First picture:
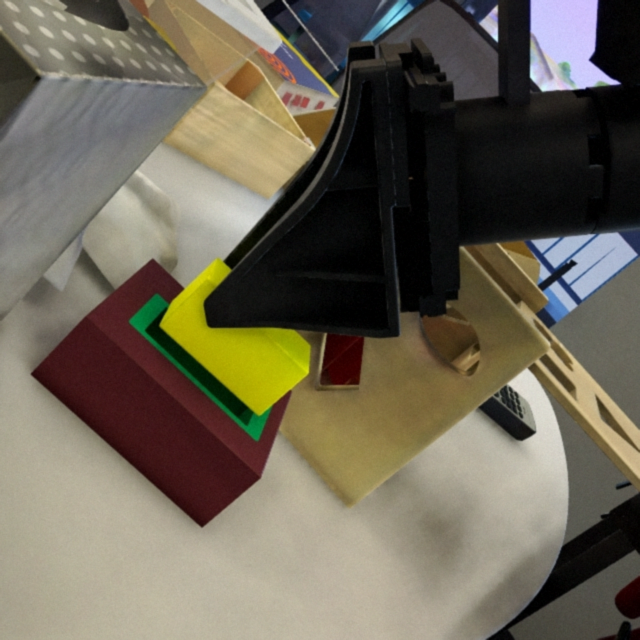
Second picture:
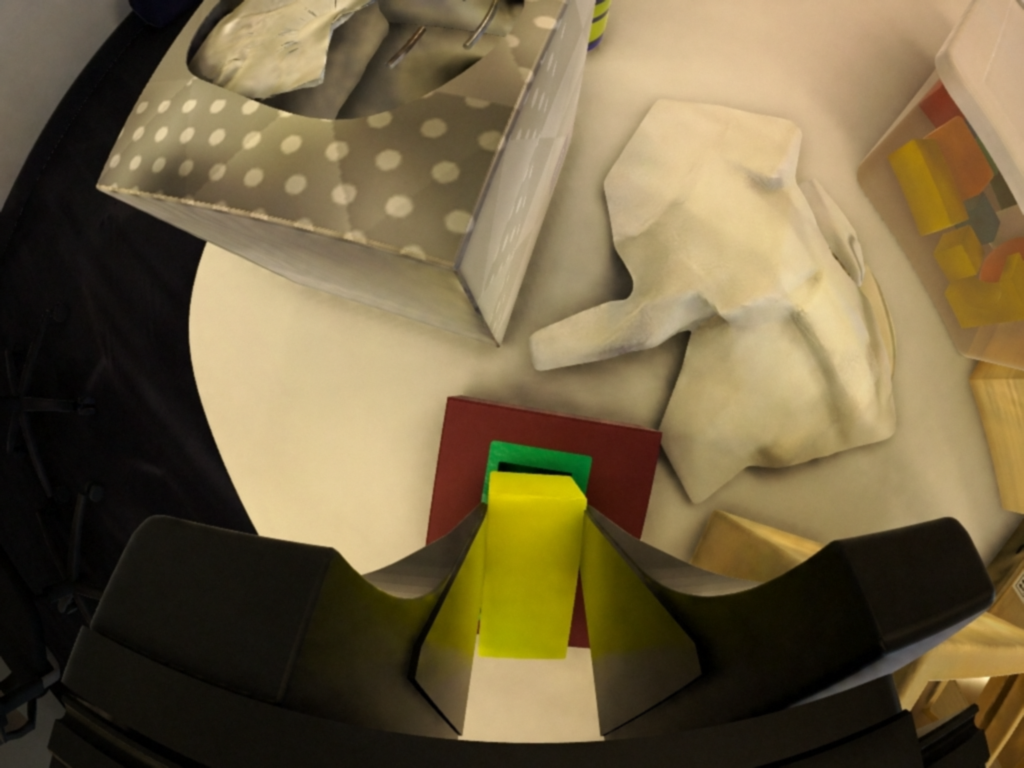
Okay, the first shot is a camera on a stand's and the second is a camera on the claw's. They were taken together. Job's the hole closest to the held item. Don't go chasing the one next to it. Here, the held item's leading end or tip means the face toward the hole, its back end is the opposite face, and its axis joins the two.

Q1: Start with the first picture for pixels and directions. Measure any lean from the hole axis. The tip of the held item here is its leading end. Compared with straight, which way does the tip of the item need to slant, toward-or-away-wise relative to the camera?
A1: Away from the camera

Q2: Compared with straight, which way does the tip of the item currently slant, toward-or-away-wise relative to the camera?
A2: Toward the camera

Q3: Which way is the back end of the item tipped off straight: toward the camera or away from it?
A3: The back end is tipped away from the camera.

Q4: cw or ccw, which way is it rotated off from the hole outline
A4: ccw

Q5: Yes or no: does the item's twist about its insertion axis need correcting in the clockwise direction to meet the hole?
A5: Yes

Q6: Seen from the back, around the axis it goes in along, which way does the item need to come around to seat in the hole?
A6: Clockwise
